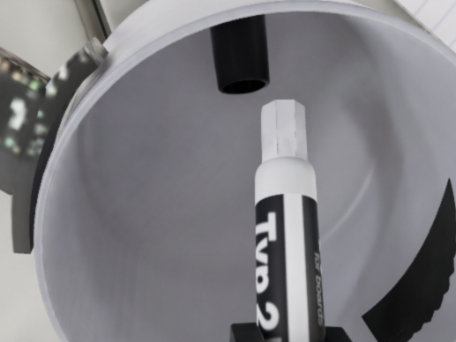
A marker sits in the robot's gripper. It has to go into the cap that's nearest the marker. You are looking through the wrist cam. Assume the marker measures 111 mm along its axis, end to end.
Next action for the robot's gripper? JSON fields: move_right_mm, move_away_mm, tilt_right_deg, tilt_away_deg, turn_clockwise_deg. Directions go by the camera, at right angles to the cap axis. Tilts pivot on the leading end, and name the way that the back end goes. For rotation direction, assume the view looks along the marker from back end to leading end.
{"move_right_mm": -10.6, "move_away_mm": 8.2, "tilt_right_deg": 4, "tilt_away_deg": 17, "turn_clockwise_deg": 0}
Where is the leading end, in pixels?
[282, 111]
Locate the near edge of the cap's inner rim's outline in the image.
[242, 80]
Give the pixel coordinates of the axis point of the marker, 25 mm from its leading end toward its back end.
[285, 188]
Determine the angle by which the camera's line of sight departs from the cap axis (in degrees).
73
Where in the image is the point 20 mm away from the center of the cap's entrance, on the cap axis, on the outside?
[250, 150]
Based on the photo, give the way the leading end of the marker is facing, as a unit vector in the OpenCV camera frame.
[0.01, -0.94, 0.34]
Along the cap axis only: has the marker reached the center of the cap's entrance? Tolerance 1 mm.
no
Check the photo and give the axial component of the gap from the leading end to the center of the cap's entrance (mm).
11.3
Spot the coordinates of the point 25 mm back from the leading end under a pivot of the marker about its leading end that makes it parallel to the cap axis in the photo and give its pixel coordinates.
[291, 195]
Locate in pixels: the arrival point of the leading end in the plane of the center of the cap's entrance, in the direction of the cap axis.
[278, 73]
